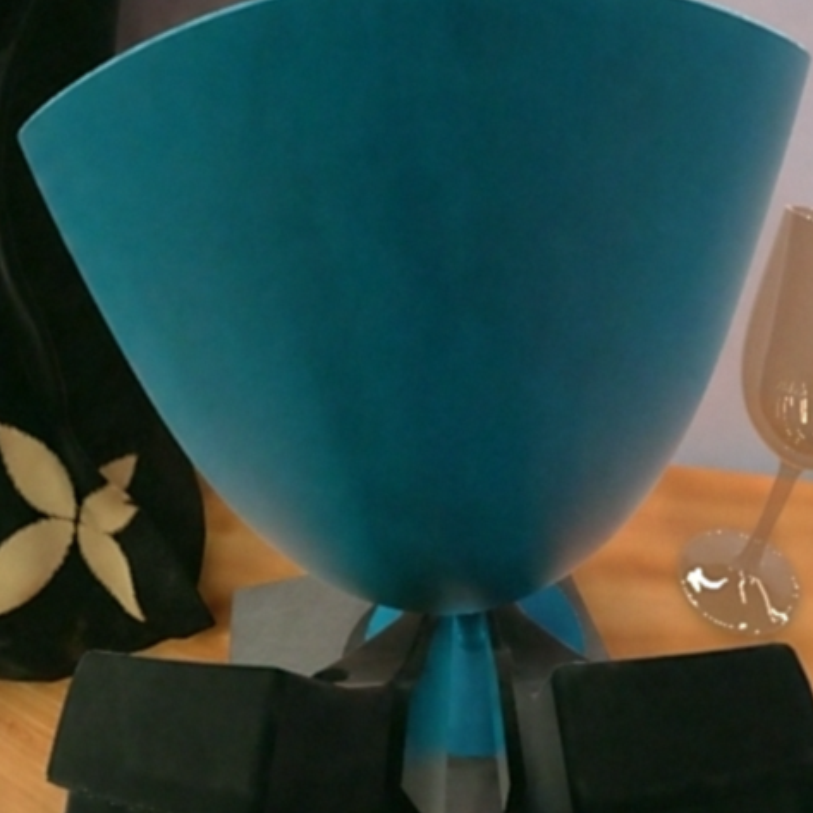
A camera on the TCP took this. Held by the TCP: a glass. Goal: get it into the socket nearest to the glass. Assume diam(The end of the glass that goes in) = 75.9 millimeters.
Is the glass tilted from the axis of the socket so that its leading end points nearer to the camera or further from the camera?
further
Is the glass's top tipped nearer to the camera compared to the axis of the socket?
yes
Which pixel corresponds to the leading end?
(473, 649)
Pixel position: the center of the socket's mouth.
(449, 660)
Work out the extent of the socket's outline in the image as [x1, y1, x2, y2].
[340, 574, 561, 768]
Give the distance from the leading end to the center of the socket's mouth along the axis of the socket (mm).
7
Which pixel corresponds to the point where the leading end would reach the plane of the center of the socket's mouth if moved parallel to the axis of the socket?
(474, 659)
